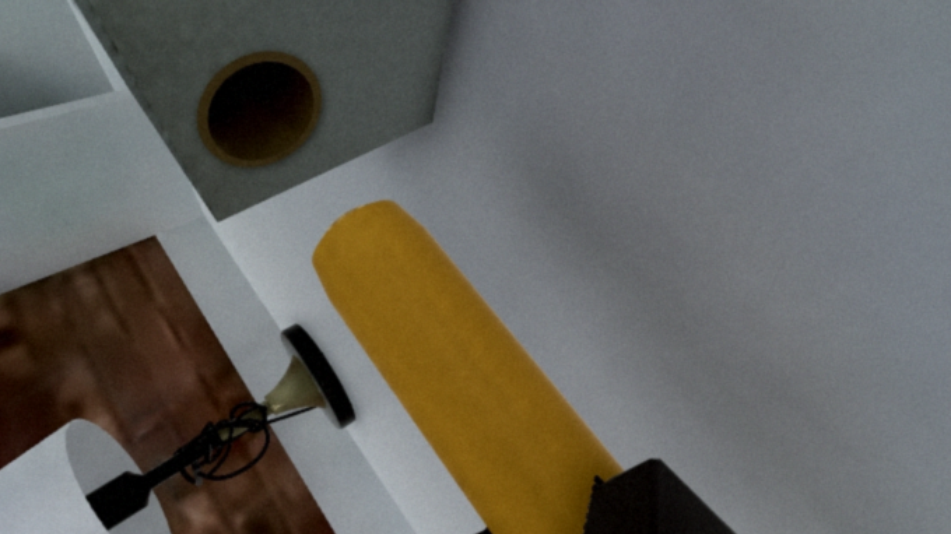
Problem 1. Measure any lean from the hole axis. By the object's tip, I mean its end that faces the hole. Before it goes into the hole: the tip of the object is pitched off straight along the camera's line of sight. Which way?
Toward the lens
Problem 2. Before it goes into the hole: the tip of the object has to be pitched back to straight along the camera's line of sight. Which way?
Away from the lens
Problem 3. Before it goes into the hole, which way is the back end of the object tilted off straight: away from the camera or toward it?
The back end is tilted 3.3° away from the camera.
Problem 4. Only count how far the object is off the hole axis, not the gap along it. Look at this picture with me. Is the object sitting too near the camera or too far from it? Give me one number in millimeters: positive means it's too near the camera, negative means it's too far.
+3.1 mm
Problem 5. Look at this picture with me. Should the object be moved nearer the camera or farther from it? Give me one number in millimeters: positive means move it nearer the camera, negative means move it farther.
-3.1 mm
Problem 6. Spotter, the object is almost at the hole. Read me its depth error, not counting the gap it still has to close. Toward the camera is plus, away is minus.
+3.1 mm
